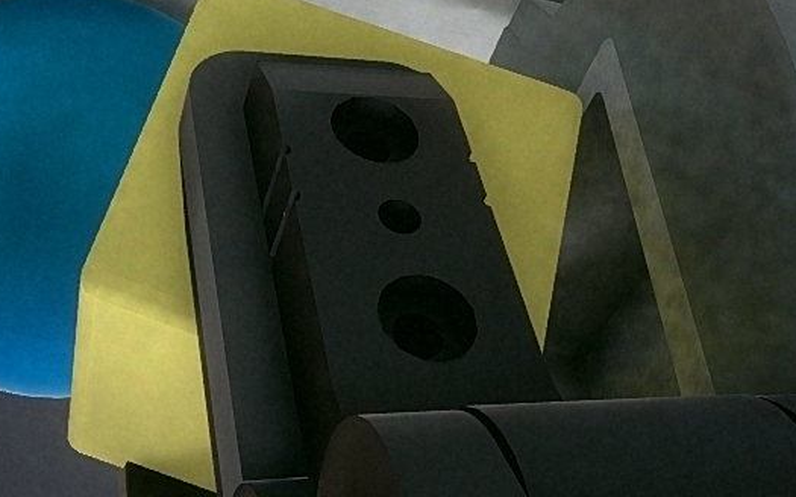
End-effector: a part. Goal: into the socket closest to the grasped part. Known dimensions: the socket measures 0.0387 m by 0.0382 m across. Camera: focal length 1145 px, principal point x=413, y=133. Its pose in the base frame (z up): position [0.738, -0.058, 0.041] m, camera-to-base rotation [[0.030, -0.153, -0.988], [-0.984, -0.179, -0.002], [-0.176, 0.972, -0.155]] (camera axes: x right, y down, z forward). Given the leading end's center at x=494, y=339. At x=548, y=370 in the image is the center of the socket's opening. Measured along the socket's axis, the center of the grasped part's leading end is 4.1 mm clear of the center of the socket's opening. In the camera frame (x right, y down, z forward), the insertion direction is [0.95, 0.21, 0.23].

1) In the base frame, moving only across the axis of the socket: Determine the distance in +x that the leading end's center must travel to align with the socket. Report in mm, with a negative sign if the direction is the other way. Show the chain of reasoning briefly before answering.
Move down in the image ≈ 1.9 mm, along [0.02, 0.00, 1.00]
Move away from the camera ≈ -4.4 mm, along [-0.97, 0.23, 0.02]
x: 1.9 × 0.02 + -4.4 × -0.97 = 4.3 mm
Answer: 4.3
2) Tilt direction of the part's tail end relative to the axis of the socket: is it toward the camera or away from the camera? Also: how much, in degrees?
Away, 7 deg
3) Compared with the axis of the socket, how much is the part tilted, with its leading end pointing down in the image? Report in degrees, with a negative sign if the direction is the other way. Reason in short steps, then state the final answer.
Leading end at x=494, y=339
30 mm back along its center line: x=194, y=238
If it were straight, that would be at x=181, y=283
The difference has a component of 48.1 px up in the image
At about 11.03 px/mm, that's 48.1 / 11.03 = 4.4 mm
Its tail end leans asin(4.4 / 30) = 8° that way, so its leading end points down in the image
Answer: 8
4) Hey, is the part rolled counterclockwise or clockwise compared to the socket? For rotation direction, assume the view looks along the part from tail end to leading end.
Clockwise
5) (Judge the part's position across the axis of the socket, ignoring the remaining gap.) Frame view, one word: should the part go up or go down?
down
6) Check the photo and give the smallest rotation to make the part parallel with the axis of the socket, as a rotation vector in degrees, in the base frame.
[8, -2, -7]
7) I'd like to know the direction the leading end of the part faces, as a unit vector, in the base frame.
[-0.11, -0.98, 0.14]
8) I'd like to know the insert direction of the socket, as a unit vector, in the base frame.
[-0.23, -0.97, 0.00]
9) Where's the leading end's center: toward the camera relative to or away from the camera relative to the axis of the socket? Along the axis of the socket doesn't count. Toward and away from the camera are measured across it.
Away
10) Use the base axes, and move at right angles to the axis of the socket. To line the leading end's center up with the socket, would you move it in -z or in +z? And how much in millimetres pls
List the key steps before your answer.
Move down in the image ≈ 1.9 mm, along [0.02, 0.00, 1.00]
Move away from the camera ≈ -4.4 mm, along [-0.97, 0.23, 0.02]
z: 1.9 × 1.0 + -4.4 × 0.02 = 1.8 mm
Answer: +z, 1.8 mm
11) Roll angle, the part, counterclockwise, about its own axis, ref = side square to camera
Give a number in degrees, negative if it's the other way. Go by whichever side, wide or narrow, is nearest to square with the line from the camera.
29
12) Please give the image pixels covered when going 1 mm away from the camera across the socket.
4.1
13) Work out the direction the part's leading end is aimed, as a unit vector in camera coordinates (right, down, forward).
[0.94, 0.33, 0.08]
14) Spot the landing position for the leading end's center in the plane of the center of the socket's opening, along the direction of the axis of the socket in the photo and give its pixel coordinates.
x=534, y=346
